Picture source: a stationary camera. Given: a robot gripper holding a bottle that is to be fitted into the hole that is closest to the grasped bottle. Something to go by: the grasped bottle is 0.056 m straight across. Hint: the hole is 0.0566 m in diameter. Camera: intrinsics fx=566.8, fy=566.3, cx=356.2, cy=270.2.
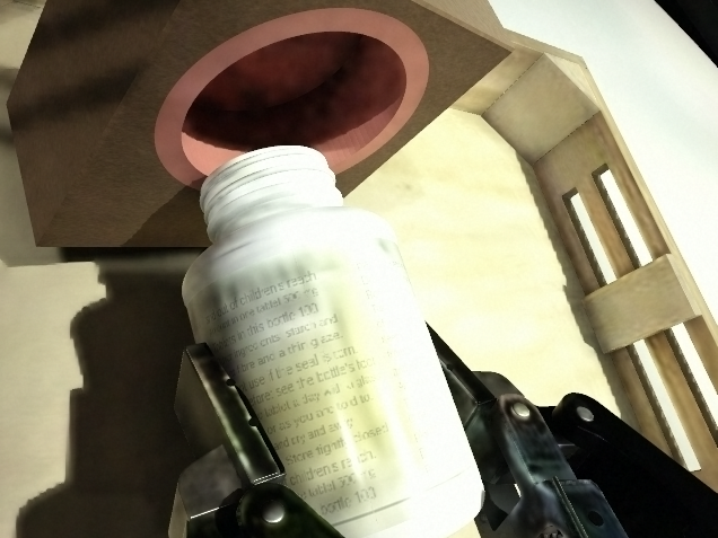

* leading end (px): (265, 179)
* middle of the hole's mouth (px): (298, 120)
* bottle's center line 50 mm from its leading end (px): (319, 355)
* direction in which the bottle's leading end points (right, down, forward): [-0.31, -0.92, 0.24]
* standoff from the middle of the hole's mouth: 0.25 cm
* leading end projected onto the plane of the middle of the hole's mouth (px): (262, 171)
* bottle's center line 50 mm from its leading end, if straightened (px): (327, 351)
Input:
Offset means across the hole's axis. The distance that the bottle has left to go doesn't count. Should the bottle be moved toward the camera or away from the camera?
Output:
toward the camera
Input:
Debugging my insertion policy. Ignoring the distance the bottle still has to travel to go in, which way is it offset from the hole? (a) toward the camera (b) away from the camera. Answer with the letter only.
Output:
b
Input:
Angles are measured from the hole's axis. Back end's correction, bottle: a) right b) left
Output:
a
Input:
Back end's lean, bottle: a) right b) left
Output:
b
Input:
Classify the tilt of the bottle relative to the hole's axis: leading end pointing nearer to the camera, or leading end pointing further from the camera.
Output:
nearer
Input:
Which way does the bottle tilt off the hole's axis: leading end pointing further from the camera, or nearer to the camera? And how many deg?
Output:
nearer, 3°
